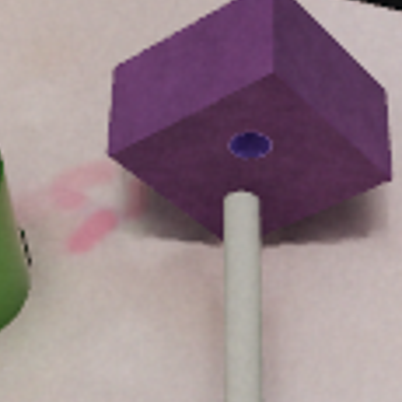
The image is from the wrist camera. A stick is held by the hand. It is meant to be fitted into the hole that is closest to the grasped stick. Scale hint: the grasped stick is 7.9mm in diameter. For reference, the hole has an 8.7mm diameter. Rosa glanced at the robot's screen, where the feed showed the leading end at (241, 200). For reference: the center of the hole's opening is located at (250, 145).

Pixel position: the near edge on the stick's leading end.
(241, 190)

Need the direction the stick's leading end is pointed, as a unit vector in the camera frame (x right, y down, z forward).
[0.02, -0.84, 0.54]

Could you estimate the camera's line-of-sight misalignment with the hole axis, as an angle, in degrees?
51

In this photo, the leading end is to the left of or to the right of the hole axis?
Left

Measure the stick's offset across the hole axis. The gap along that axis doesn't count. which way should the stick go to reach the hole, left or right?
right

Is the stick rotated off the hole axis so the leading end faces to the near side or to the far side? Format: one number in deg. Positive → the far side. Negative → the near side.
-1

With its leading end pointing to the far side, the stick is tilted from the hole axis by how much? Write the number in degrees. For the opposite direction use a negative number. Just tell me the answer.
-1

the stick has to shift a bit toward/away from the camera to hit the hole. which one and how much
toward, 3.2 mm

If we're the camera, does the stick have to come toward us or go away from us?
toward us
